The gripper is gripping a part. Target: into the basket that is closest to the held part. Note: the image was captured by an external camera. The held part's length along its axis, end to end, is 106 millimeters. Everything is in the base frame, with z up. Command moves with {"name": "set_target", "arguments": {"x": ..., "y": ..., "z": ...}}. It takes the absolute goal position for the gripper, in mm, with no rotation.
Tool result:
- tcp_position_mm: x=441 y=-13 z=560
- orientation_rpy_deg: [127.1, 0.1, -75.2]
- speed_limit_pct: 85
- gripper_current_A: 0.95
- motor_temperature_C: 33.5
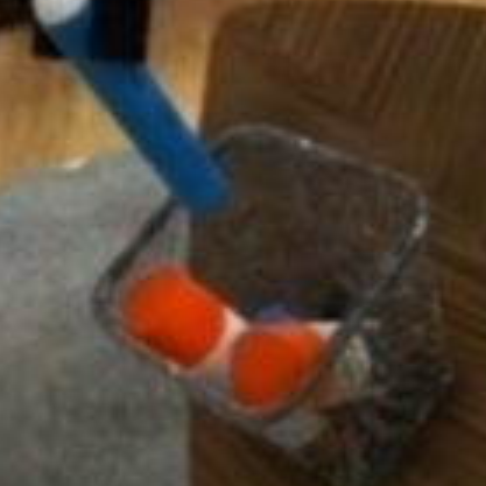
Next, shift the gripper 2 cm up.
{"name": "set_target", "arguments": {"x": 441, "y": -13, "z": 580}}
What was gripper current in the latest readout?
0.95 A
